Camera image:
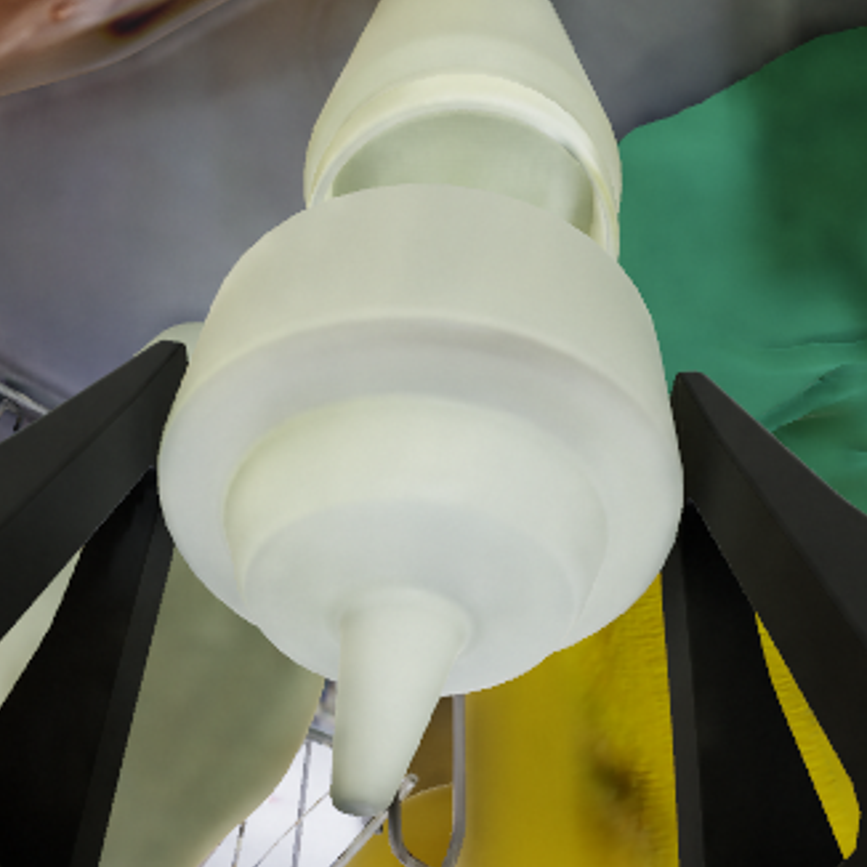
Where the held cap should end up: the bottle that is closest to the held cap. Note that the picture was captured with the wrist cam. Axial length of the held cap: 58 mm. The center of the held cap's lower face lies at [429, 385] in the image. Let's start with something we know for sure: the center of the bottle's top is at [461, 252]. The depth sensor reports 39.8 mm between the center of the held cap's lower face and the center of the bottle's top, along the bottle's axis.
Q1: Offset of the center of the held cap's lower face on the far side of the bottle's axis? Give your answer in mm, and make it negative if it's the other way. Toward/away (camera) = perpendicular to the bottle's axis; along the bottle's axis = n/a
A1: -0.4
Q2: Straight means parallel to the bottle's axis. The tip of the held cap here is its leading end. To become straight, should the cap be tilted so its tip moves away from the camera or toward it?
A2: It should be tilted so its tip moves away from the camera.
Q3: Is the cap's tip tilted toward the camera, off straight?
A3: Yes.
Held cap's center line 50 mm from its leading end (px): [392, 755]
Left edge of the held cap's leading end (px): [205, 366]
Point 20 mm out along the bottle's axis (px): [459, 312]
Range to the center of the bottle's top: 15.3 cm
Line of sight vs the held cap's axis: 39 degrees
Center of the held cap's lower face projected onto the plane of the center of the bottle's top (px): [439, 249]
